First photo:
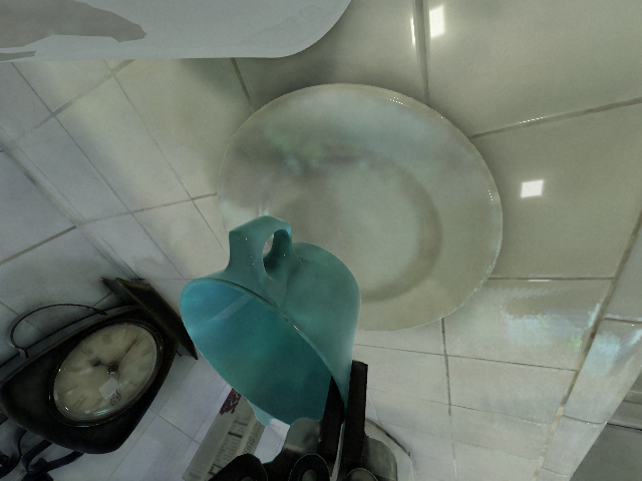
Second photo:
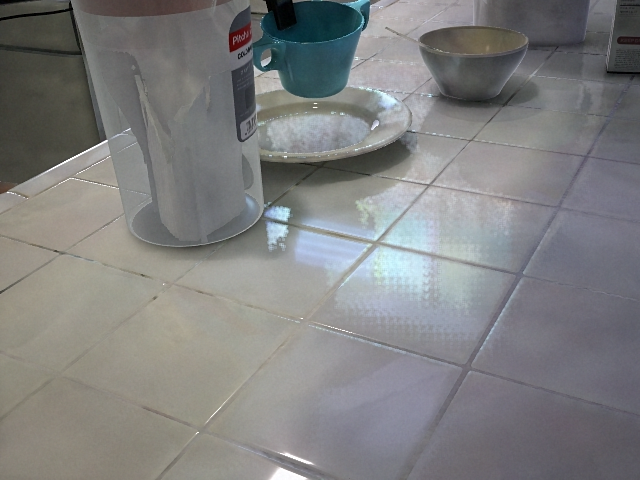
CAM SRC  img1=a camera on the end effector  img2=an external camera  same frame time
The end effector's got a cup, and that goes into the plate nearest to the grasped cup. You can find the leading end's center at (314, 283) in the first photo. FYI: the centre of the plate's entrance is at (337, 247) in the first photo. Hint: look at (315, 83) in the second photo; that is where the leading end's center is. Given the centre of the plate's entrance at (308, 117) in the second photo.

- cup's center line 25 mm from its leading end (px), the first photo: (295, 308)
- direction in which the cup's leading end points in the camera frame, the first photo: [0.45, -0.47, 0.76]
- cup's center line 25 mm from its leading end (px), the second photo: (314, 59)
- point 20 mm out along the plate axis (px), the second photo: (307, 98)
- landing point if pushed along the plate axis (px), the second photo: (317, 117)
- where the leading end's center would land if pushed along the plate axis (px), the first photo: (329, 252)

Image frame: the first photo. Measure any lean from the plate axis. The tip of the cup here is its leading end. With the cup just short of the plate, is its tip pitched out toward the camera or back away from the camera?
Back away from the camera

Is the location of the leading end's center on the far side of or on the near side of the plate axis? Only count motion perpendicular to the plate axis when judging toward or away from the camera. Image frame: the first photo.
far side

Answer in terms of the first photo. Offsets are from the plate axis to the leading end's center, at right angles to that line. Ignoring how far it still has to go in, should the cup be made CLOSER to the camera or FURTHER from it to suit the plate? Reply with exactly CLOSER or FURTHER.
CLOSER
